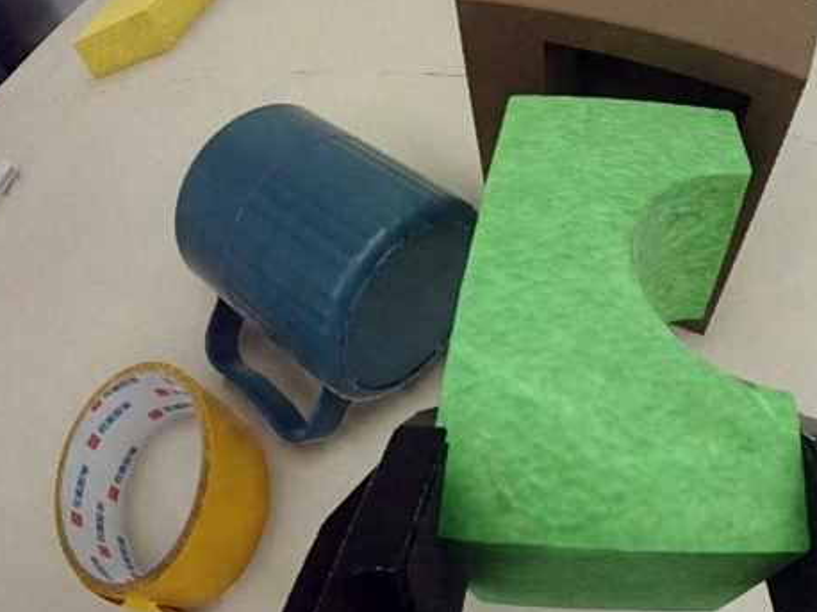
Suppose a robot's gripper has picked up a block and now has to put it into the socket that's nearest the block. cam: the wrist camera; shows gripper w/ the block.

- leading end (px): (614, 180)
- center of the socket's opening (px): (635, 138)
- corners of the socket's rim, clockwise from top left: (543, 41), (751, 95), (710, 225), (548, 175)
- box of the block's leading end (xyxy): [510, 94, 733, 254]
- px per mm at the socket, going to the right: 3.7
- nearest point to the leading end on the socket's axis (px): (613, 178)
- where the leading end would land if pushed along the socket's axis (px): (636, 140)
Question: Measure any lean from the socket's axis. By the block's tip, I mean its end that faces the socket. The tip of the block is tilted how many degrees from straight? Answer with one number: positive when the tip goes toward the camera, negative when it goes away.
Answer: -13°
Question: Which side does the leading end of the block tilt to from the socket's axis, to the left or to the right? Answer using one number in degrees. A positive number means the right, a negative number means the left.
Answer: -16
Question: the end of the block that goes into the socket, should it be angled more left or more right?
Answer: right
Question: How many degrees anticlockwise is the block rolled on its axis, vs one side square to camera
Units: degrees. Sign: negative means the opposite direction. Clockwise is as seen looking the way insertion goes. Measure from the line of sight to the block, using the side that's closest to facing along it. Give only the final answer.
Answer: -4
